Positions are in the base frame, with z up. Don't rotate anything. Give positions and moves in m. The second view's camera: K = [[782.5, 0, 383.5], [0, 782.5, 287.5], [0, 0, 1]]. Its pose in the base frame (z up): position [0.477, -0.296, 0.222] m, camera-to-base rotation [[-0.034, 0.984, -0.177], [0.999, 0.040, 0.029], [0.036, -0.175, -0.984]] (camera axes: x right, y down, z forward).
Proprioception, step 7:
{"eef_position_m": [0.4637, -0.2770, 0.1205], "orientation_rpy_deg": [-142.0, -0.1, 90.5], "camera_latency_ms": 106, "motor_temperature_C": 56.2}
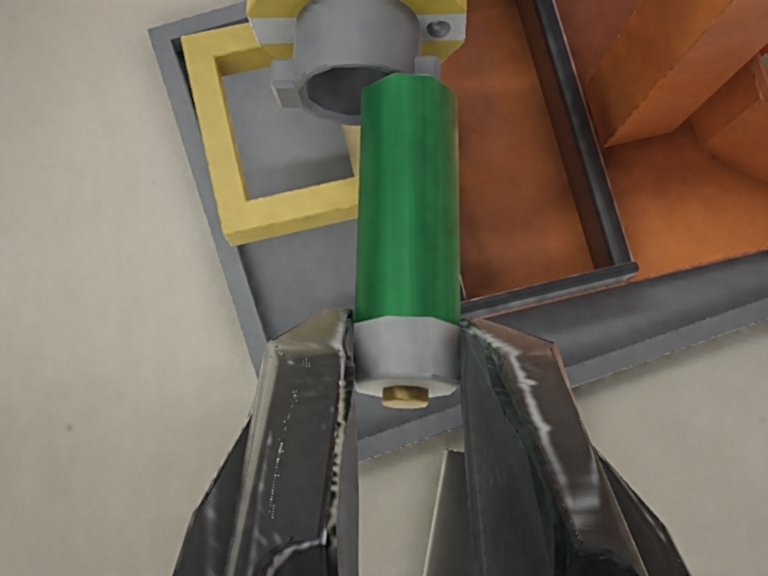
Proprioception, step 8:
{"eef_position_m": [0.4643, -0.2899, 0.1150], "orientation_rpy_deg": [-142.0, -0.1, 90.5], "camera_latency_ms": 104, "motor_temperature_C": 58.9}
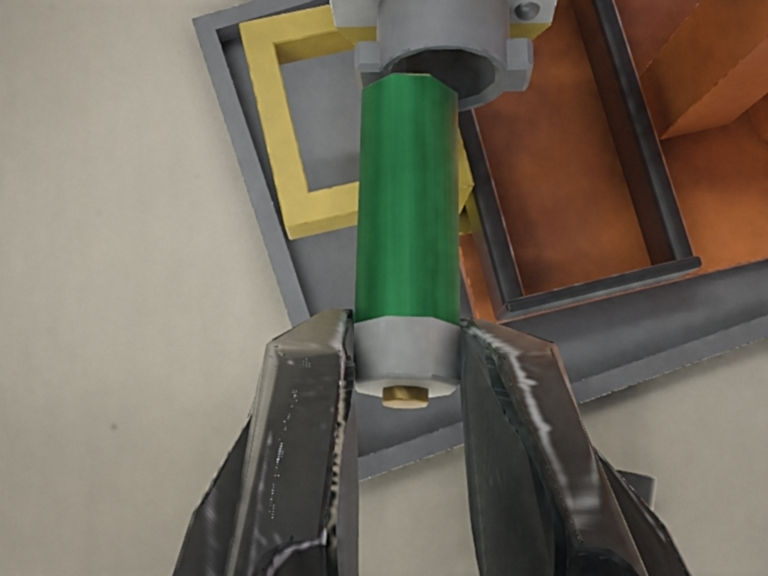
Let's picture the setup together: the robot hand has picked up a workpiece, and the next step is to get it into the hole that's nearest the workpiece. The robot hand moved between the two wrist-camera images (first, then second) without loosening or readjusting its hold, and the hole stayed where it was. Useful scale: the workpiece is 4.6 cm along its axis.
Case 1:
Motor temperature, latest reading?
58.9 C
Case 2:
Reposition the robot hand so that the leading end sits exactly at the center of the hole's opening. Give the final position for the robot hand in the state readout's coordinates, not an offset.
[0.4619, -0.2849, 0.1158]
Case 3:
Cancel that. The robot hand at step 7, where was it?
[0.4637, -0.2770, 0.1205]
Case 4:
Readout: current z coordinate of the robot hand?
0.1150
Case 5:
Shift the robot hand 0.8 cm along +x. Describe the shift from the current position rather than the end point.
[0.0080, 0.0000, 0.0000]
